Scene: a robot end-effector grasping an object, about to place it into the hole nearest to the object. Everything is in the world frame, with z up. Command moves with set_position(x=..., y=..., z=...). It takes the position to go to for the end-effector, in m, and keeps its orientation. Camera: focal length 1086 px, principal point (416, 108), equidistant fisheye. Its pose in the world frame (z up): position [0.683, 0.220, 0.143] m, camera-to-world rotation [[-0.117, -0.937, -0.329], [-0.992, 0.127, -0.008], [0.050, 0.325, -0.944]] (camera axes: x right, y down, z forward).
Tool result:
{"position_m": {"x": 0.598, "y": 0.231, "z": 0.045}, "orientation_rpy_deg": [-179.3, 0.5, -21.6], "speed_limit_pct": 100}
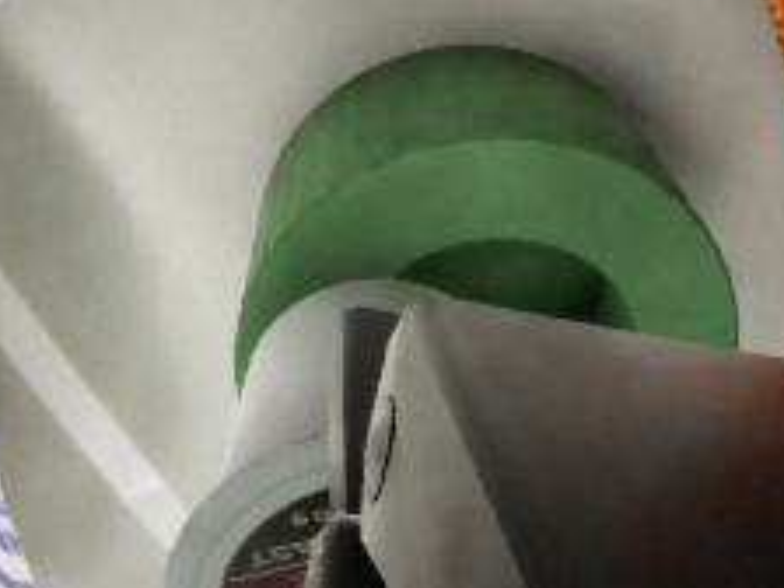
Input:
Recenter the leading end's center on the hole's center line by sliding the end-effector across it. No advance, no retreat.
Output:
set_position(x=0.597, y=0.214, z=0.045)

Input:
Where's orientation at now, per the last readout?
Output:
[-179.3, 0.5, -21.6]
